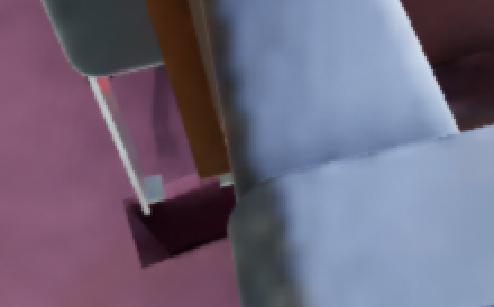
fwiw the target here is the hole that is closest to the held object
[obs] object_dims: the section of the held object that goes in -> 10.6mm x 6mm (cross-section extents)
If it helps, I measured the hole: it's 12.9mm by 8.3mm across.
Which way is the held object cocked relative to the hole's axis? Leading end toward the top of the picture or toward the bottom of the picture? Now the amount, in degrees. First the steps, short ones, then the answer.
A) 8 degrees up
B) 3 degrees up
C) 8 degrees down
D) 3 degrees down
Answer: Leading end at (191, 181)
20 mm back along its center line: (154, 76)
If it were straight, that would be at (133, 104)
The difference has a component of 27.7 px toward the top of the picture
At about 9.71 px/mm, that's 27.7 / 9.71 = 2.9 mm
Its rear end leans asin(2.9 / 20) = 8° that way, so its leading end points toward the bottom of the picture
Final answer: C

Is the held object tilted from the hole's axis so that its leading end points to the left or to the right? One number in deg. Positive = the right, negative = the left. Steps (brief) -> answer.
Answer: Leading end at (191, 181)
20 mm back along its center line: (154, 76)
If it were straight, that would be at (133, 104)
The difference has a component of 18.6 px to the right
At about 10.31 px/mm, that's 18.6 / 10.31 = 1.8 mm
Its rear end leans asin(1.8 / 20) = 5° that way, so its leading end points to the left
Final answer: -5

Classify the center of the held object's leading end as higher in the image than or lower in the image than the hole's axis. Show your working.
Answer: Leading end at (191, 181), hole at (188, 212)
Gap along the axis ≈ 2.2 mm
Pushed straight in, it lands at (196, 188)
Its miss has a component of 23.8 px toward the top of the picture
Scale that way ≈ 8.8 px/mm
Offset = 23.8 / 8.8 = 2.7 mm
Final answer: higher

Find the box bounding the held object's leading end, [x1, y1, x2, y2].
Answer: [137, 146, 245, 217]

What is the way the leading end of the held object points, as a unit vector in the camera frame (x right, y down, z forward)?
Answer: [0.09, 0.50, 0.86]

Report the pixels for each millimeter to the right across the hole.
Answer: 9.1

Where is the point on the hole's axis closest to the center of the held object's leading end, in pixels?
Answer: (183, 205)
